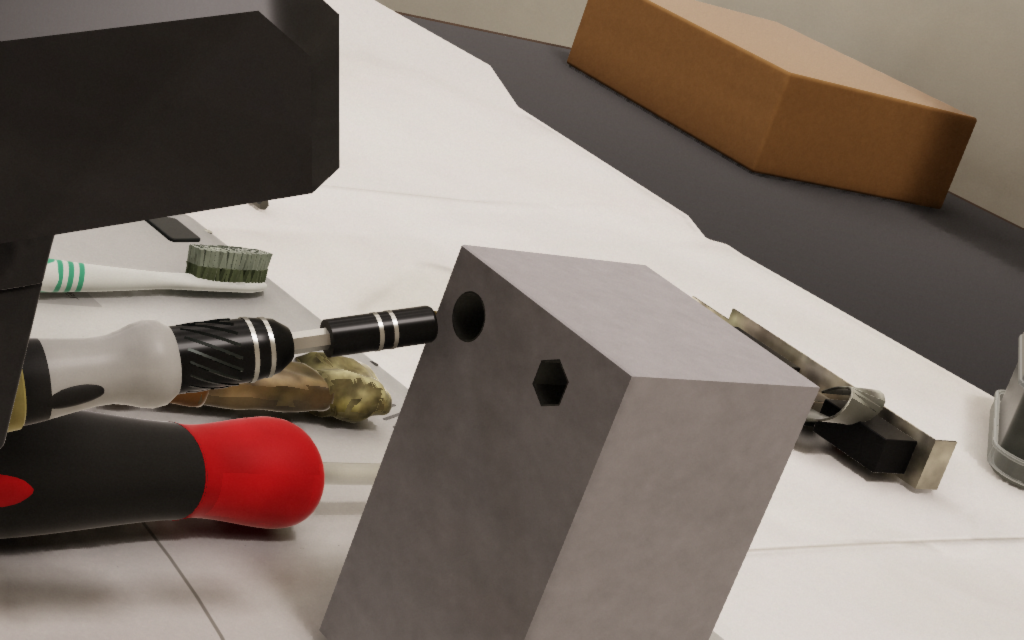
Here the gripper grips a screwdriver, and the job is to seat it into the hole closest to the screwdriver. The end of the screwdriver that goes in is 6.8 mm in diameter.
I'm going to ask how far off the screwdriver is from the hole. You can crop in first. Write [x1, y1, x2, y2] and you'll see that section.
[280, 200, 530, 450]
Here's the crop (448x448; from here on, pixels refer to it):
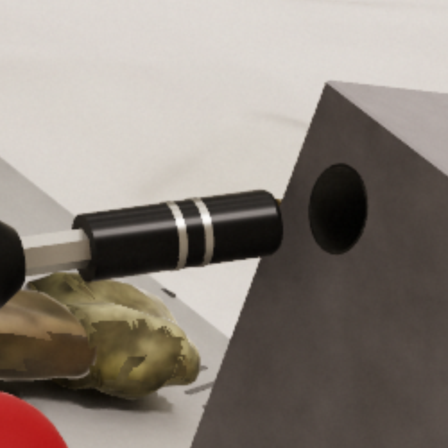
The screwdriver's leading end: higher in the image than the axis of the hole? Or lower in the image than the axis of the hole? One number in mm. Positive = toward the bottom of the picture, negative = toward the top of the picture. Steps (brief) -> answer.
Leading end at (270, 221), hole at (338, 209)
Gap along the axis ≈ 7.7 mm
Pushed straight in, it lands at (330, 226)
Its miss has a component of 17.9 px toward the bottom of the picture
Scale that way ≈ 10.09 px/mm
Offset = 17.9 / 10.09 = 1.8 mm
Answer: +1.8
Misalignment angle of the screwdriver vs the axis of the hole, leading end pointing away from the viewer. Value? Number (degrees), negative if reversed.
-16
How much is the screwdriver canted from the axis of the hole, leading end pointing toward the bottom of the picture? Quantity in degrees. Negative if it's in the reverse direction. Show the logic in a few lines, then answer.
Leading end at (270, 221)
20 mm back along its center line: (78, 249)
If it were straight, that would be at (105, 209)
The difference has a component of 42.4 px toward the bottom of the picture
At about 10.56 px/mm, that's 42.4 / 10.56 = 4.0 mm
Its tail end leans asin(4.0 / 20) = 12° that way, so its leading end points toward the top of the picture
Answer: -12
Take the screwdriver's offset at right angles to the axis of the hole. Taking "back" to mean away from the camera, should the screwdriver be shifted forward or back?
forward
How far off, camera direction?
0.9 mm too far from the camera.
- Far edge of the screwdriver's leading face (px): (256, 218)
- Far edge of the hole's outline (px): (310, 207)
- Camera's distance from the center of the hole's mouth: 35.3 cm
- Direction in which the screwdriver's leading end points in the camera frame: [0.89, -0.13, 0.43]
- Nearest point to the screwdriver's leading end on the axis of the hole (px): (277, 204)
